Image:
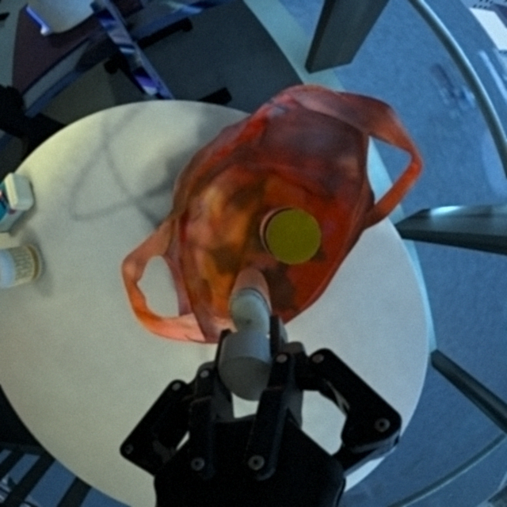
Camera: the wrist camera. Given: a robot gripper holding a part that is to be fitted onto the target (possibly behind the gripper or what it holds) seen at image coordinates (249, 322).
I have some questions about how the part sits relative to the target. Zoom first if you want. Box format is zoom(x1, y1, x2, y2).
zoom(180, 310, 310, 440)
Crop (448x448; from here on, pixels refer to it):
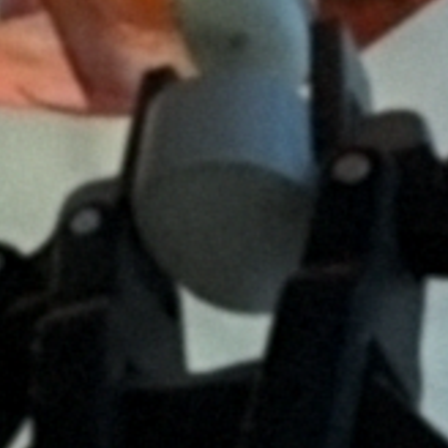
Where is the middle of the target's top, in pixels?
(241, 43)
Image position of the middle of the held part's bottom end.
(248, 158)
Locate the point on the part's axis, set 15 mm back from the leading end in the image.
(245, 221)
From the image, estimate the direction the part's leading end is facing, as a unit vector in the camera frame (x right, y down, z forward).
[0.02, -0.40, 0.92]
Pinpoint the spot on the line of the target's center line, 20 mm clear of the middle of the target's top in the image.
(238, 82)
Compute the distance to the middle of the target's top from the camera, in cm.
19.0 cm
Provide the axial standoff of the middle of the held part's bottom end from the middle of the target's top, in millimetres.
35
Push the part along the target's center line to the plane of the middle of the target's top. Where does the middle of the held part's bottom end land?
(251, 78)
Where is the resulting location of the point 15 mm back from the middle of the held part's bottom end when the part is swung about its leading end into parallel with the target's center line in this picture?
(245, 202)
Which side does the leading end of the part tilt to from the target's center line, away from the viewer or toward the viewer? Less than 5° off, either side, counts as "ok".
Toward
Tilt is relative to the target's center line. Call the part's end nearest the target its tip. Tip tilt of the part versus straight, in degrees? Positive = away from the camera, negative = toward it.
-16°
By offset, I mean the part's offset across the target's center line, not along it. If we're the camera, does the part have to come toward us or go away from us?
toward us
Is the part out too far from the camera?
Yes
